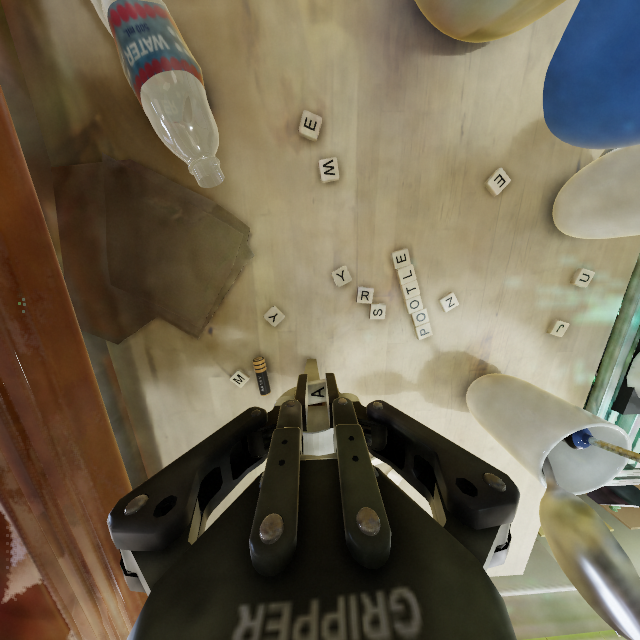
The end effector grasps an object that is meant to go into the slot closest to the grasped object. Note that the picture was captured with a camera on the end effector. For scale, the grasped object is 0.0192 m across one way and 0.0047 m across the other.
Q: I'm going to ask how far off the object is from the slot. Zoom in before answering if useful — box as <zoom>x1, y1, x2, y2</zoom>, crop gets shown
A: <zoom>270, 350, 370, 450</zoom>
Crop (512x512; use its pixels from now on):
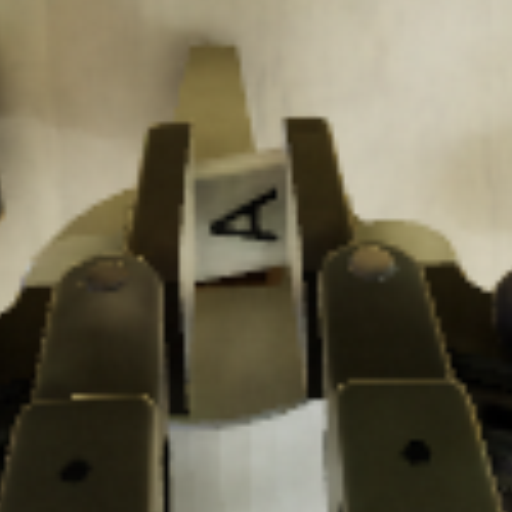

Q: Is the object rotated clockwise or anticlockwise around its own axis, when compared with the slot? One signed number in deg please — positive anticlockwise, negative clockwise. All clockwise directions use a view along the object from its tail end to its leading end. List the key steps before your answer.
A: Across its leading end, its midline runs from [182, 277] to [296, 254]
Matched to the slot, that would run from [181, 268] to [299, 263]
So it's rolled about 13° anticlockwise
Final answer: 13

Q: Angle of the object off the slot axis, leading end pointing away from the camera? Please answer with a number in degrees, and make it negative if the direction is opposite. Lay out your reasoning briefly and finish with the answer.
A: If it were straight, the object would be seen about 53° from end-on
It's seen about 51° from end-on
Its tail end leans 53 - 51 = 2° nearer to the camera, so its leading end points further from the camera
Final answer: 2

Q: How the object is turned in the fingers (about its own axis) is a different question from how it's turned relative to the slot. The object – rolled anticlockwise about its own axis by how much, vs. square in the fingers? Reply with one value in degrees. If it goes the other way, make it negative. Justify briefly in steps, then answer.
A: Across its leading end, its midline runs from [182, 277] to [296, 254]
Square in the fingers, that would run from [181, 268] to [299, 263]
So it's rolled about 13° anticlockwise
Final answer: 13

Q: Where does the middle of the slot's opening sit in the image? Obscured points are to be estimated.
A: [207, 274]

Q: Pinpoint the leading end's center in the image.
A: [240, 266]

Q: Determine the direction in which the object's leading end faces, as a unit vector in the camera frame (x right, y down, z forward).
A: [0.02, 0.96, 0.27]

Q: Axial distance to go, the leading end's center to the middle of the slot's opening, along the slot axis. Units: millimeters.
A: 3.5 mm

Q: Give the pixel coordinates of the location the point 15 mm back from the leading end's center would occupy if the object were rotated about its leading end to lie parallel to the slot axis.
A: [237, 183]

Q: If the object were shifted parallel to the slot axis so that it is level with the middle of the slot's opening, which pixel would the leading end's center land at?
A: [241, 285]

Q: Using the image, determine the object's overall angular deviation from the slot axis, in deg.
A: 2 deg
